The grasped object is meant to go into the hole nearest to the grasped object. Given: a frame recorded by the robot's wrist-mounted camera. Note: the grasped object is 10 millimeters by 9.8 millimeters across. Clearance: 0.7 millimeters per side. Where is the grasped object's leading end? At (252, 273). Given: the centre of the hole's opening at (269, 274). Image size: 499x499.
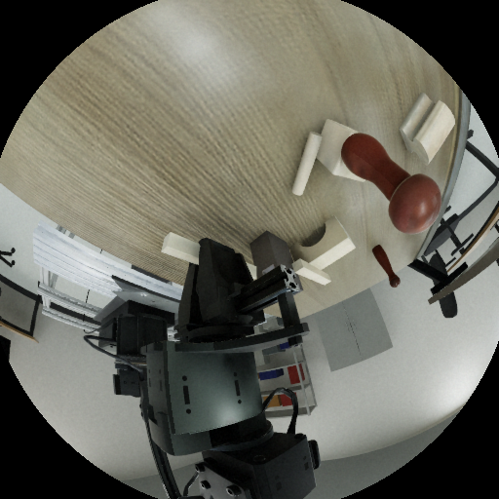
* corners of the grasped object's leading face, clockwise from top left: (247, 269), (256, 265), (256, 278), (247, 281)
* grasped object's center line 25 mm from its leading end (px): (226, 264)
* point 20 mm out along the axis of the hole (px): (252, 268)
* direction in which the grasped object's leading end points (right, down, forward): [0.71, 0.33, 0.62]
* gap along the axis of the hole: 16 mm
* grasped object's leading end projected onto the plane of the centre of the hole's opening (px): (265, 277)
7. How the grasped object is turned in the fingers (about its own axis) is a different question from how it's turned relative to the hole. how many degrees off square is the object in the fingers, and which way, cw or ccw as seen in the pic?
14.4° cw
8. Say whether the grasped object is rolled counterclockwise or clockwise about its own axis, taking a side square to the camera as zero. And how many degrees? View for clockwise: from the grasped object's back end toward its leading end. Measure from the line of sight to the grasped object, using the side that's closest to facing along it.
counterclockwise, 26.1 deg
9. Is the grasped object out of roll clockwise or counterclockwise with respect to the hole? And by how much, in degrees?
clockwise, 15.0 deg
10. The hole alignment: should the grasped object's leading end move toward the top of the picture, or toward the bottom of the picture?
up
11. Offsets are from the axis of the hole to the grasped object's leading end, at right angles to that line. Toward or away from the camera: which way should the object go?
Toward the camera
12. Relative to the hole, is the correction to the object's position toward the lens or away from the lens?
Toward the lens
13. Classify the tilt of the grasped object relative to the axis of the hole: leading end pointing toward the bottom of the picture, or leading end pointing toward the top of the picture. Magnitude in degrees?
down, 0.6 deg
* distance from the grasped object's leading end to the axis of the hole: 5 mm
